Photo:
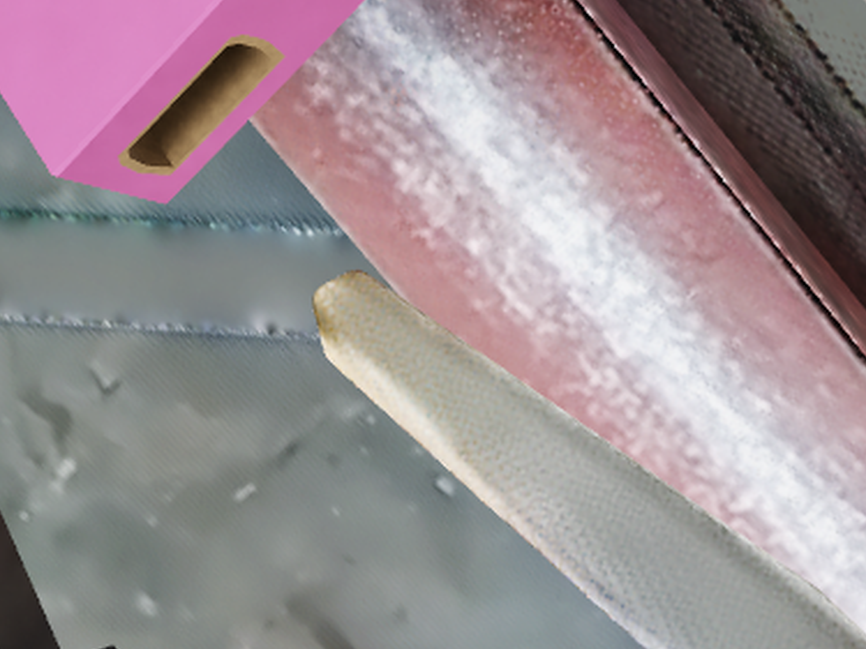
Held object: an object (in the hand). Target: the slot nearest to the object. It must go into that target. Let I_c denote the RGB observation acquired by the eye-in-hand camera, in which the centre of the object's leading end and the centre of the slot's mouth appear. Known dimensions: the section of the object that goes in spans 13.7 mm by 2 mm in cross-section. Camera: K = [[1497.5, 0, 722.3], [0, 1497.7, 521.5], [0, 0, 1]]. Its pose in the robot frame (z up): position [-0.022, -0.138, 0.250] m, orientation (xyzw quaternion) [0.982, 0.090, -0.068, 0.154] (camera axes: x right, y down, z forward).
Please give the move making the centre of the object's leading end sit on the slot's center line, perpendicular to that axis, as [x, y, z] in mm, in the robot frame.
[0.0, 0.9, 1.8]
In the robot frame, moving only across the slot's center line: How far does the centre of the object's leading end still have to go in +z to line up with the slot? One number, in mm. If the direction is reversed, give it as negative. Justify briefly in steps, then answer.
Move right ≈ -0.2 mm, along [0.68, 0.60, -0.42]
Move away from the camera ≈ -2.0 mm, along [-0.06, -0.53, -0.85]
z: -0.2 × -0.42 + -2.0 × -0.85 = 1.8 mm
=> 1.8
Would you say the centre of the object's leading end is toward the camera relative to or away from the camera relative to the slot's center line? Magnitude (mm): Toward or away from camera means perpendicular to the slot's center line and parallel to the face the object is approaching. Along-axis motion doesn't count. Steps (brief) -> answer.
Leading end at (320, 285), slot at (200, 107)
Gap along the axis ≈ 25.1 mm
Pushed straight in, it lands at (208, 115)
Its miss has a component of 10.7 px away from the camera
Scale that way ≈ 5.27 px/mm
Offset = 10.7 / 5.27 = 2.0 mm
=> 2.0 mm away
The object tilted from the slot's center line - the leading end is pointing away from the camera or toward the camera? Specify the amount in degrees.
1° away
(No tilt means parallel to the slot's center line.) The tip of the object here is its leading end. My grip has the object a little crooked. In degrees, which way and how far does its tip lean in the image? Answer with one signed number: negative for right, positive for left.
16°
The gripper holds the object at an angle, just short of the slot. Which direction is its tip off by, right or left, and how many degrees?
Left, 16 degrees
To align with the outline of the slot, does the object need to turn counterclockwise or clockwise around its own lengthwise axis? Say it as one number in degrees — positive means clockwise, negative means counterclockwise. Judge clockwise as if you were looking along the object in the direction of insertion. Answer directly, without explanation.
-10
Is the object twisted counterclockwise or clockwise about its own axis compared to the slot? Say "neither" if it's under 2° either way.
Clockwise
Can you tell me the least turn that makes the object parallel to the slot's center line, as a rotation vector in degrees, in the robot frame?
[0, -8, -14]
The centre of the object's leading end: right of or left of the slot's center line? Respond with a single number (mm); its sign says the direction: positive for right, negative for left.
0.2
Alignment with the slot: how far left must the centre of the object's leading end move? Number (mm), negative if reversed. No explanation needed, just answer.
0.2
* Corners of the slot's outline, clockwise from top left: (234, 38), (280, 57), (169, 171), (120, 158)
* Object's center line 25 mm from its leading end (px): (486, 422)
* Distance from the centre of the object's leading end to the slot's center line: 2.0 mm
